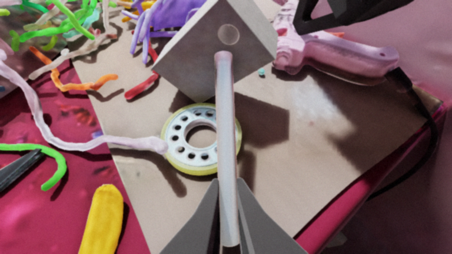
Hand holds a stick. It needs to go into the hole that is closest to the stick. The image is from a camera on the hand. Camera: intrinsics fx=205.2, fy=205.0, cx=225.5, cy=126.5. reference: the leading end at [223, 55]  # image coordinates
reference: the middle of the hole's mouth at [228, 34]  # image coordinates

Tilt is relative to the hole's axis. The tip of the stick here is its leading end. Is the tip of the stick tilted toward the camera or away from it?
toward
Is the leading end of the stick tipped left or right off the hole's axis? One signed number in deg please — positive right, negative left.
-19
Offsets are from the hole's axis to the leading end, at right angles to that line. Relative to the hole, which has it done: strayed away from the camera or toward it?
away
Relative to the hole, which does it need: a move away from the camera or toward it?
toward
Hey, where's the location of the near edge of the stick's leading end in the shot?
[226, 50]
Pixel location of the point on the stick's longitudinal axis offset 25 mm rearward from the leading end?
[224, 98]
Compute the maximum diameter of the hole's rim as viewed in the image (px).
20
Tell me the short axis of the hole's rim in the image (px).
18
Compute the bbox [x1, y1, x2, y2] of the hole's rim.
[218, 25, 238, 44]
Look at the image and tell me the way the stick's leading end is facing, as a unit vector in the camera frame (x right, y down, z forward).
[-0.03, -0.99, 0.16]
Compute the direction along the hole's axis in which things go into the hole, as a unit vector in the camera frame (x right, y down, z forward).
[0.19, -0.80, 0.56]
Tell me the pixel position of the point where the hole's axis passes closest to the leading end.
[223, 48]
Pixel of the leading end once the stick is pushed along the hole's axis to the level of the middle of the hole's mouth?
[228, 41]
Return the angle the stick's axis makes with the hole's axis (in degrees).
29
